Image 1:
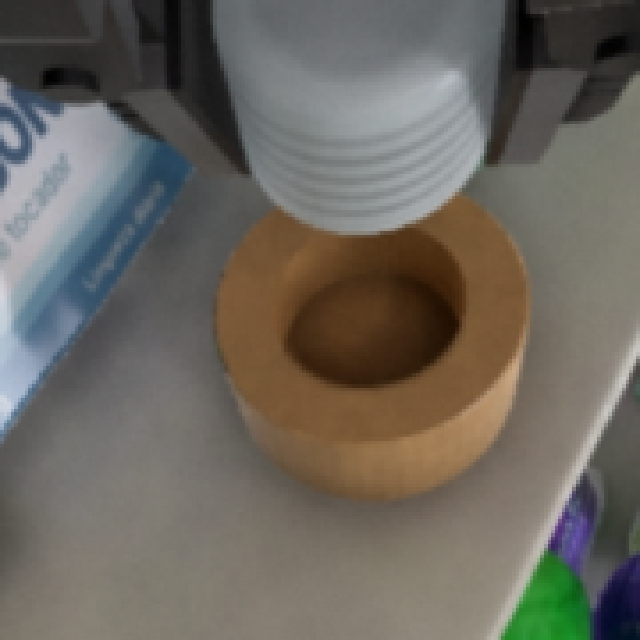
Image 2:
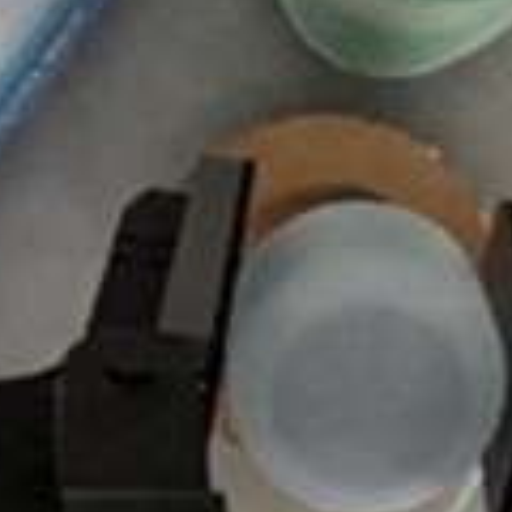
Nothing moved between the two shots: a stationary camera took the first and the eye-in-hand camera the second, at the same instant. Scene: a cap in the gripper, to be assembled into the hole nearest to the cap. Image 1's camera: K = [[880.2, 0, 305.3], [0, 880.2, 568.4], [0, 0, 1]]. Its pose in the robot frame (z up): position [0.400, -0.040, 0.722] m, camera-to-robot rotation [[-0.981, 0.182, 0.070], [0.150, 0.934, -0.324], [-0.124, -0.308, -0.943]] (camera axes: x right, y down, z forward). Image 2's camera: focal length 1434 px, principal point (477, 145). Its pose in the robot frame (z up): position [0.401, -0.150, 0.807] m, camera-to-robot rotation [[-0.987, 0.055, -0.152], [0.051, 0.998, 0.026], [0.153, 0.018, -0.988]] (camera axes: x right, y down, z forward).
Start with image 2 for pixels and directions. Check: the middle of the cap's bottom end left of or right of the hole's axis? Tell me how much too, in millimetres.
right, 1.9 mm
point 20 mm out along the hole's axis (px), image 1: (359, 216)
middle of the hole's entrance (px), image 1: (367, 301)
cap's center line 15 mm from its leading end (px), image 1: (357, 27)
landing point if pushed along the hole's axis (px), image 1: (379, 297)
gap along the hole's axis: 36.7 mm
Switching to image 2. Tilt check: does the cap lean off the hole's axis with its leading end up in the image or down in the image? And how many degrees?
up, 12 degrees
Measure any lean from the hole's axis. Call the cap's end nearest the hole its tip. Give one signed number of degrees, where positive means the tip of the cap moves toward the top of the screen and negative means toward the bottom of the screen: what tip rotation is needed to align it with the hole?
-12
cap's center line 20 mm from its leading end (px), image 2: (366, 387)
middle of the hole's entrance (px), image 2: (326, 290)
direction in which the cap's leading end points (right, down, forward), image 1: [0.13, 0.11, 0.99]
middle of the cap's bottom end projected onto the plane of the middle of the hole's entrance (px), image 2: (339, 287)
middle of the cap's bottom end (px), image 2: (357, 323)
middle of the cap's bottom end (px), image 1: (365, 116)
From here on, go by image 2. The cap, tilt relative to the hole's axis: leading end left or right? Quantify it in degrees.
right, 1 degree
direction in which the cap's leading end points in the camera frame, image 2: [-0.13, -0.22, 0.97]
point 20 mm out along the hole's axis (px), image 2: (333, 308)
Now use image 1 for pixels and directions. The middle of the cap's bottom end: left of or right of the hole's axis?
right
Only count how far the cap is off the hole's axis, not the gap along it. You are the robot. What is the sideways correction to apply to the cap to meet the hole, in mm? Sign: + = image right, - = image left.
-1.9 mm
